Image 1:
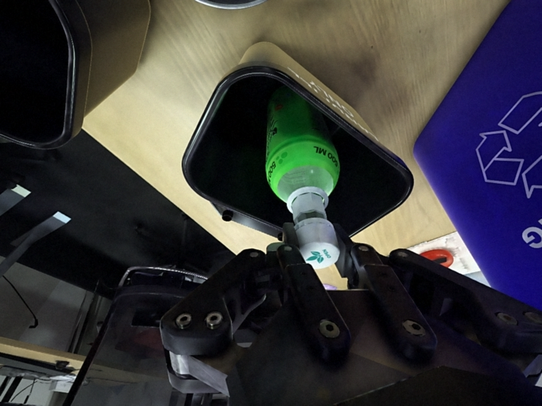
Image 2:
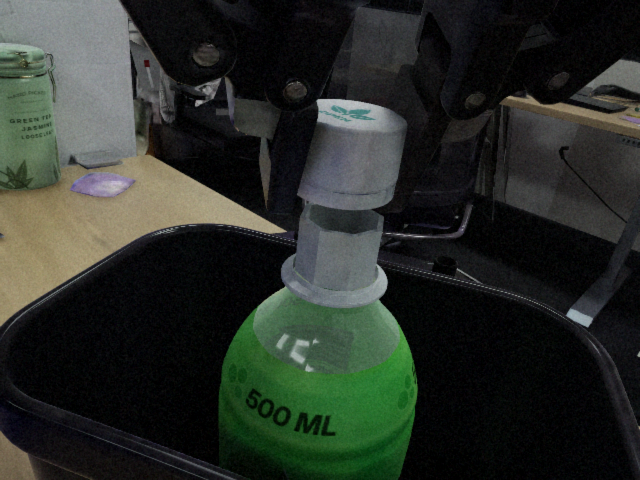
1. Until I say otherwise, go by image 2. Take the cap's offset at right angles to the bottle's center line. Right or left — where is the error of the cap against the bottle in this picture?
Left
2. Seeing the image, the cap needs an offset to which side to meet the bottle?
The right
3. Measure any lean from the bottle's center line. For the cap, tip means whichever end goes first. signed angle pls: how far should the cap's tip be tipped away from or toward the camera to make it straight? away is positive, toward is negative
-2°
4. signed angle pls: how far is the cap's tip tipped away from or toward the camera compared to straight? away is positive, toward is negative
+2°
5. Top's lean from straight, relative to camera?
2° toward the camera.
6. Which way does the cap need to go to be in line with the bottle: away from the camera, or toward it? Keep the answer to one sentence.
It needs to go toward the camera.
